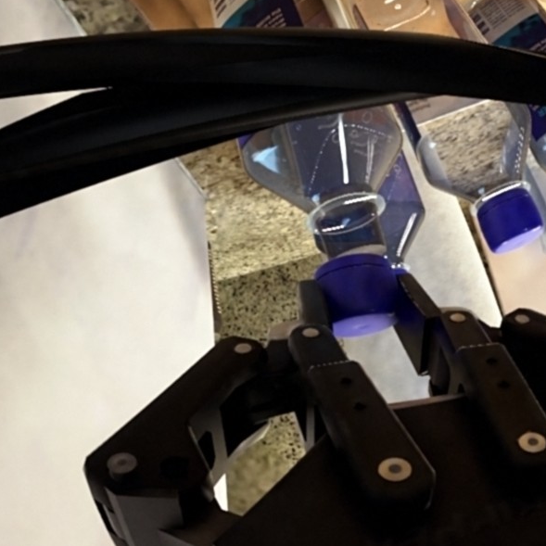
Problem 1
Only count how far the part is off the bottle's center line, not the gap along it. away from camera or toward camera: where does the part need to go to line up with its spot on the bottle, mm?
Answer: away from camera, 6.2 mm
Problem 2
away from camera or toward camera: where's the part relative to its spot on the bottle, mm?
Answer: toward camera, 6.2 mm
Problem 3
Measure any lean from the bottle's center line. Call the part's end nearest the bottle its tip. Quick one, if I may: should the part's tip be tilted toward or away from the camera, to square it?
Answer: Toward
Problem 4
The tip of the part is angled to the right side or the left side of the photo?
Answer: It is angled to the right side.
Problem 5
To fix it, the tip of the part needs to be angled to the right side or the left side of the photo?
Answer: It needs to be angled to the left side.
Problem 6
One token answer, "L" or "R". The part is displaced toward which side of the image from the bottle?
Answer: L
